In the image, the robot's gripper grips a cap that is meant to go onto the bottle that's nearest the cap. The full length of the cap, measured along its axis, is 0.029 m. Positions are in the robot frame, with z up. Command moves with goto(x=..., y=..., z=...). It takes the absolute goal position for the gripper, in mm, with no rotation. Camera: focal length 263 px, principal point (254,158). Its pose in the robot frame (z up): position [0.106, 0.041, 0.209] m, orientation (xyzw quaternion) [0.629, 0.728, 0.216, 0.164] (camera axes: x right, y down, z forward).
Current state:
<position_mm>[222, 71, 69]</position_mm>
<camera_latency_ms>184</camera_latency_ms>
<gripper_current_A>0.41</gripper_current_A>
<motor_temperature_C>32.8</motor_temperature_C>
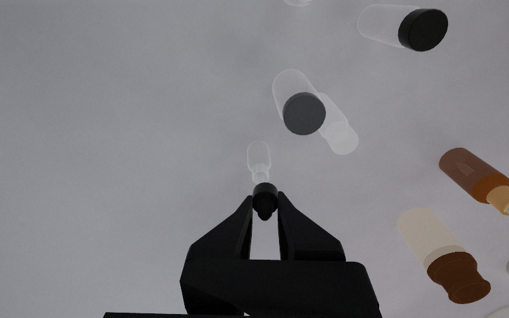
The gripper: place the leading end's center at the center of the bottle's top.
goto(x=220, y=68, z=53)

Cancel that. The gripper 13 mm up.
goto(x=222, y=71, z=82)
